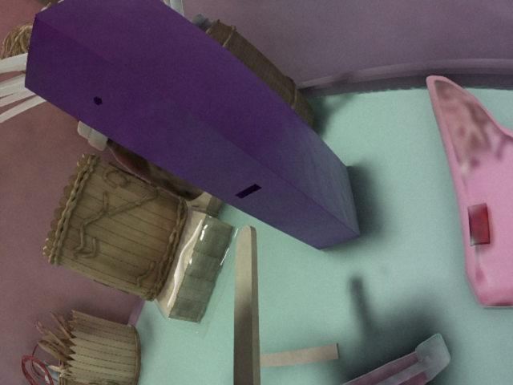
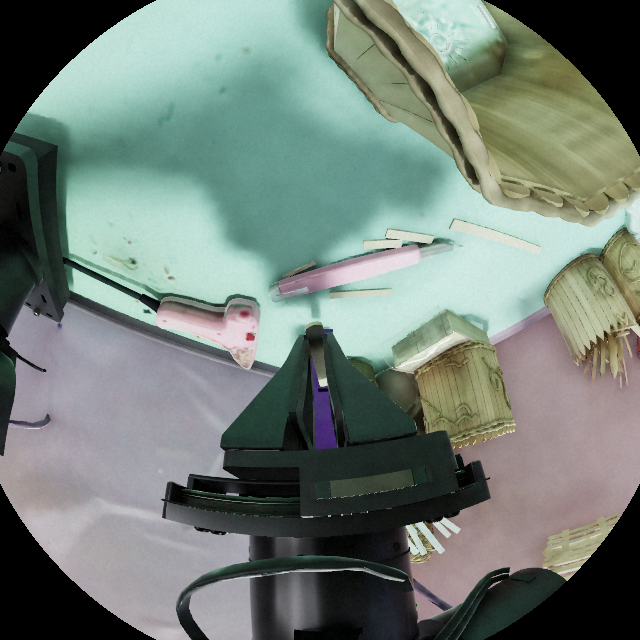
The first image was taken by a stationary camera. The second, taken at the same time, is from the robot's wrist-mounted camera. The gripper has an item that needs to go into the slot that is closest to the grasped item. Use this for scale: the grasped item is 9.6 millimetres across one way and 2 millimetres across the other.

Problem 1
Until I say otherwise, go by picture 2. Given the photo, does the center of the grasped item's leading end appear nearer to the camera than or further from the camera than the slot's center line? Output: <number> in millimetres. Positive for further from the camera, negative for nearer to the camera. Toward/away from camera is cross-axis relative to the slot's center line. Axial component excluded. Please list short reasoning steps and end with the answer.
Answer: Picture 2: leading end at (325, 384), slot at (323, 390)
Picture 1: leading end at (245, 227), slot at (247, 191)
Let g be the gap along the axis, d the offset away from picture 2's camera, and s the offset to the right in picture 2
s ≈ -0.2 mm
In picture 2 it looks 4.8 mm out along the axis: 0.33 g + 0.94 d = 4.8
In picture 1 it looks 11.9 mm out along the axis: 0.83 g + 0.48 d + 0.29 s = 11.9
Solving: g = 14.4 mm, d = 0.1 mm
Final answer: 0.1
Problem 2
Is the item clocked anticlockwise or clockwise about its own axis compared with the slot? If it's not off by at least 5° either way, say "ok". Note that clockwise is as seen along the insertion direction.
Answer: Anticlockwise
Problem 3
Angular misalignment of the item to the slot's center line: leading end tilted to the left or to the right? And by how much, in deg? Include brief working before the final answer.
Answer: Leading end at (325, 384)
50 mm back along its center line: (321, 366)
If it were straight, that would be at (331, 362)
The difference has a component of 8.6 px to the left
At about 1.37 px/mm, that's 8.6 / 1.37 = 6.3 mm
Its back end leans asin(6.3 / 50) = 7° that way, so its leading end points to the right
Final answer: 7° right
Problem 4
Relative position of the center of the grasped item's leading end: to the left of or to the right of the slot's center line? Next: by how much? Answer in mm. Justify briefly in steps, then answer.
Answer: Leading end at (325, 384), slot at (323, 390)
Gap along the axis ≈ 14.4 mm
Pushed straight in, it lands at (323, 389)
Its miss has a component of 0.2 px to the left
Scale that way ≈ 1.04 px/mm
Offset = 0.2 / 1.04 = 0.2 mm
Final answer: 0.2 mm left
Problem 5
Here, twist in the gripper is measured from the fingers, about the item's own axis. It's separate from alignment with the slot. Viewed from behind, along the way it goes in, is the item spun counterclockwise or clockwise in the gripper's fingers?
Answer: counterclockwise
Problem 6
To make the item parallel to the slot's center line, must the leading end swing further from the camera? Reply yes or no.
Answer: No
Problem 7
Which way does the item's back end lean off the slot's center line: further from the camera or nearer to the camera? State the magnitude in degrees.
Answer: 6° nearer
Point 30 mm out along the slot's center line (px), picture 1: (241, 273)
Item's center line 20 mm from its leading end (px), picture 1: (245, 284)
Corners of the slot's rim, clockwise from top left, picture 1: (234, 195), (255, 183), (262, 187), (241, 198)
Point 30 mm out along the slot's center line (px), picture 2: (327, 379)
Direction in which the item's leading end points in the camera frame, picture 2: [0.07, 0.51, 0.86]
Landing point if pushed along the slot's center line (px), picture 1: (248, 191)
